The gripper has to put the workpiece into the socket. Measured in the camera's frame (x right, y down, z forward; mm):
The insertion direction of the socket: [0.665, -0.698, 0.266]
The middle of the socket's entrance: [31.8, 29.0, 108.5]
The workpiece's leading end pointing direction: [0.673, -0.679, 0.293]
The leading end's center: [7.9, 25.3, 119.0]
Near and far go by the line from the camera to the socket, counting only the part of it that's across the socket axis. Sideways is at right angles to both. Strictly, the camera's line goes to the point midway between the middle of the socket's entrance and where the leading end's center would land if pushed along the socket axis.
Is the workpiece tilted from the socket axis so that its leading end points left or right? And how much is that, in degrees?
right, 1°
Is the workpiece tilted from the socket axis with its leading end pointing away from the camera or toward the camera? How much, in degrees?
away, 2°
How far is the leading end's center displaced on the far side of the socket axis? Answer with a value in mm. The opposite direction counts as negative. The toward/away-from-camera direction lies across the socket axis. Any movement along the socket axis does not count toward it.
+7.5
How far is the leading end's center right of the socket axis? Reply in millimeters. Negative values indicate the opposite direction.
-23.0
